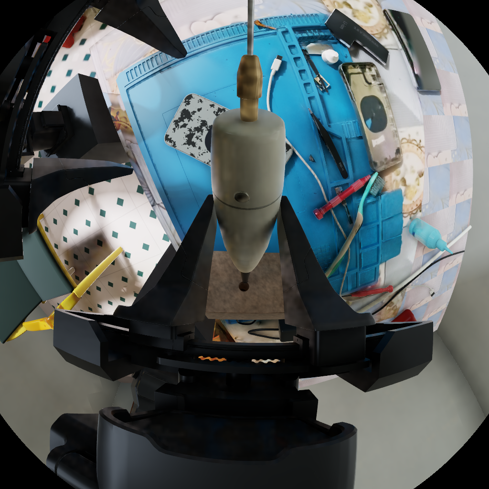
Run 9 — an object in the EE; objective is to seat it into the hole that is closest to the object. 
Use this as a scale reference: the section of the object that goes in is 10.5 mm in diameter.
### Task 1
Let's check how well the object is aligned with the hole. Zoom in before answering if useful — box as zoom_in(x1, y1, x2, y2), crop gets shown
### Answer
zoom_in(180, 230, 280, 330)
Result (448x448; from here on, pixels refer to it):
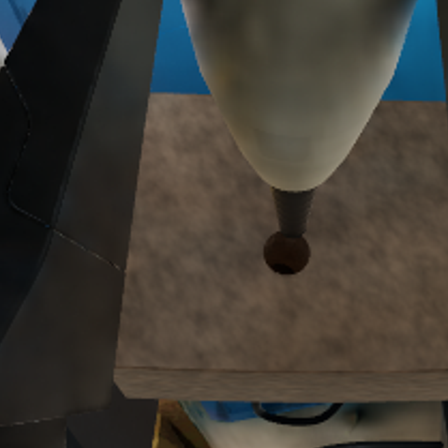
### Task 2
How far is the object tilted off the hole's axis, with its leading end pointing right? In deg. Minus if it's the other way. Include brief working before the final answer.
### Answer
Leading end at (292,226)
50 mm back along its center line: (295,130)
If it were straight, that would be at (314,141)
The difference has a component of 21.7 px left
At about 5.42 px/mm, that's 21.7 / 5.42 = 4.0 mm
Its tail end leans asin(4.0 / 50) = 5° that way, so its leading end points right
=> 5
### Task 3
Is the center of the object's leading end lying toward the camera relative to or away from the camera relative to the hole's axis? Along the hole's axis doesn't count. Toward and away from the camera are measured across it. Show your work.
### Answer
Leading end at (292,226), hole at (286,252)
Gap along the axis ≈ 9.3 mm
Pushed straight in, it lands at (289,238)
Its miss has a component of 14.7 px away from the camera
Scale that way ≈ 3.91 px/mm
Offset = 14.7 / 3.91 = 3.8 mm
=> Away
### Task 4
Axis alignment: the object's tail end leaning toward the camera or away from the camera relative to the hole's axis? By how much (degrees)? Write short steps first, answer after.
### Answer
If it were straight, the object would be seen about 19° from end-on
It's seen about 21° from end-on
Its tail end leans 21 - 19 = 2° away from the camera, so its leading end points toward the camera
=> Away, 2 degrees
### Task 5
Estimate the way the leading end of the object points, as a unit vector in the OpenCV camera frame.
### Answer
[-0.01, 0.51, 0.86]
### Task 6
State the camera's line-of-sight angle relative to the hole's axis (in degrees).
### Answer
17 degrees
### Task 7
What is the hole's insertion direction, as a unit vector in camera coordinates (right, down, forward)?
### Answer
[-0.08, 0.47, 0.88]
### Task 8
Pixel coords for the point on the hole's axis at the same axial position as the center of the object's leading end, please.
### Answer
(289,241)
